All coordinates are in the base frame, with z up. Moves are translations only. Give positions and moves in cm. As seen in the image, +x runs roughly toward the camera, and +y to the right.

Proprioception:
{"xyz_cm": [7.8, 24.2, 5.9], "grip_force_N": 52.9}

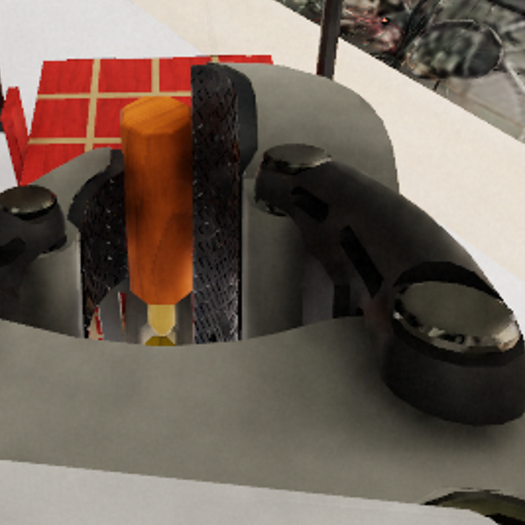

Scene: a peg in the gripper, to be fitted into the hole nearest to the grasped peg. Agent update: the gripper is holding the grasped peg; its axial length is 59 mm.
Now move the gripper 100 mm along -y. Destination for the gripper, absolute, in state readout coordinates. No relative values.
[7.8, 14.2, 5.9]
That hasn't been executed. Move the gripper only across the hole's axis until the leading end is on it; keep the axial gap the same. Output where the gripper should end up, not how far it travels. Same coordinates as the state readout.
[7.8, 24.1, 5.9]
